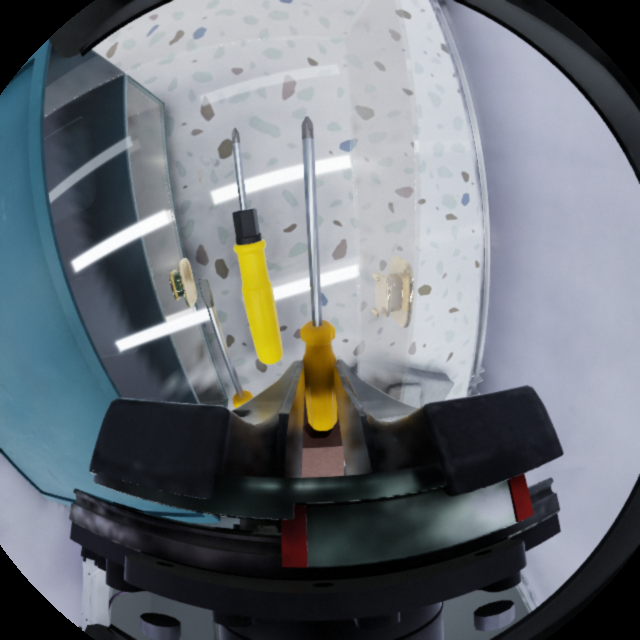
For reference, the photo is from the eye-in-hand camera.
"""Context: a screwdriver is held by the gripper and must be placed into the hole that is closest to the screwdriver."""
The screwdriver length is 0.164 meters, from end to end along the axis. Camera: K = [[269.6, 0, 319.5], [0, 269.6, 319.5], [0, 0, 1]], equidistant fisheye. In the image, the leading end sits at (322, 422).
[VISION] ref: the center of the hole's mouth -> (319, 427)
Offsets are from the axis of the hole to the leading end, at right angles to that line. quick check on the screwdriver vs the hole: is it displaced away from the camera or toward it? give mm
toward the camera, 2.5 mm

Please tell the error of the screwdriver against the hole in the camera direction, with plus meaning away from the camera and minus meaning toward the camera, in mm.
-2.5 mm

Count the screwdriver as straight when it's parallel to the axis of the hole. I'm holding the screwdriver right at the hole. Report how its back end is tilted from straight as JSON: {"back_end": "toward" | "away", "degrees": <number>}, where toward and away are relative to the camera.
{"back_end": "away", "degrees": 3}

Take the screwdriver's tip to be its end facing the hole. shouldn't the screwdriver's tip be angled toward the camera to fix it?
no
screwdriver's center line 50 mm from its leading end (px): (319, 355)
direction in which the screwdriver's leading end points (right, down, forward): [0.04, 0.90, 0.42]
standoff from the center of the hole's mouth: 8.2 mm
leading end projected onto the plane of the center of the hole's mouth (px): (323, 430)
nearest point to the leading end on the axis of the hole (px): (318, 419)
